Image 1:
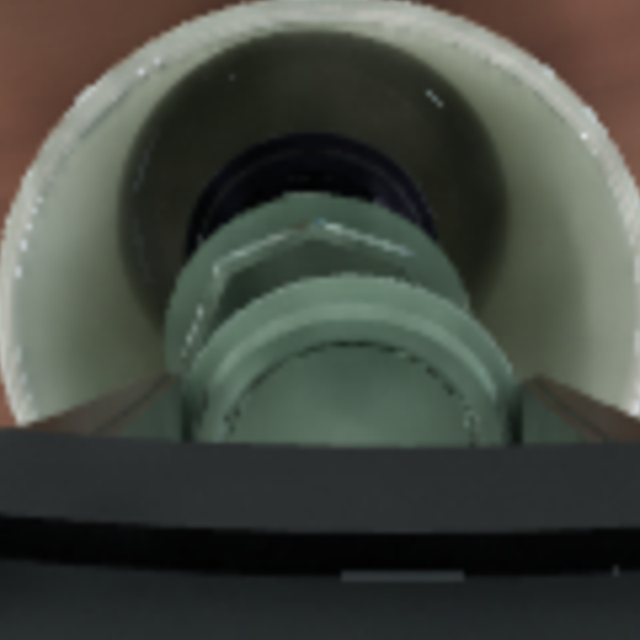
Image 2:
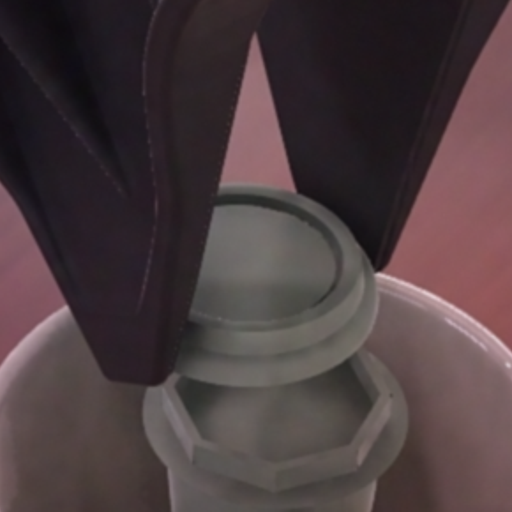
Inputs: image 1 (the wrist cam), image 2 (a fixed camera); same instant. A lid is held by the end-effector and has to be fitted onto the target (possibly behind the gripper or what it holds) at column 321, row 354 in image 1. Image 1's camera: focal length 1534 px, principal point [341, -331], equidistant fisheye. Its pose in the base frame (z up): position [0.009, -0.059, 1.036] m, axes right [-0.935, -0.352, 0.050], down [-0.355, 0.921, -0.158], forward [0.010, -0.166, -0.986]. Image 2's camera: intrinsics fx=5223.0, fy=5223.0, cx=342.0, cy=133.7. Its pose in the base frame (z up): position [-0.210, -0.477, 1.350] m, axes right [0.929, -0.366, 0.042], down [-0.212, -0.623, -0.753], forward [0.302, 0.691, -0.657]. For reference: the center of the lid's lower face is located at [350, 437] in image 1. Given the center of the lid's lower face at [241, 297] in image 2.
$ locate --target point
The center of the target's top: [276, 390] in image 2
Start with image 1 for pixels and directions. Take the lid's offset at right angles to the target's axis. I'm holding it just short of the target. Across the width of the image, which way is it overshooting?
To the right.

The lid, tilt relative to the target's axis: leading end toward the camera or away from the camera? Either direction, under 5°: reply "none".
none

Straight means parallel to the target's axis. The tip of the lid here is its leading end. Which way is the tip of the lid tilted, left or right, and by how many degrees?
Right, 3 degrees

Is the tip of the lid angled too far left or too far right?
Too far right

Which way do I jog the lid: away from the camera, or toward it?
toward

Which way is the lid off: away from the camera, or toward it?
away
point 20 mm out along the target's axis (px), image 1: [328, 409]
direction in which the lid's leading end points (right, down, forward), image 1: [0.00, 0.14, 0.99]
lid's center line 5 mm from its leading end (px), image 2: [243, 268]
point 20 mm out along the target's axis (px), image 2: [281, 280]
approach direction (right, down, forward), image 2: [-0.04, 0.75, 0.66]
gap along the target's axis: 14.8 mm
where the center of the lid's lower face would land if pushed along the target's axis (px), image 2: [238, 378]
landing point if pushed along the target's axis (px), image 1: [343, 394]
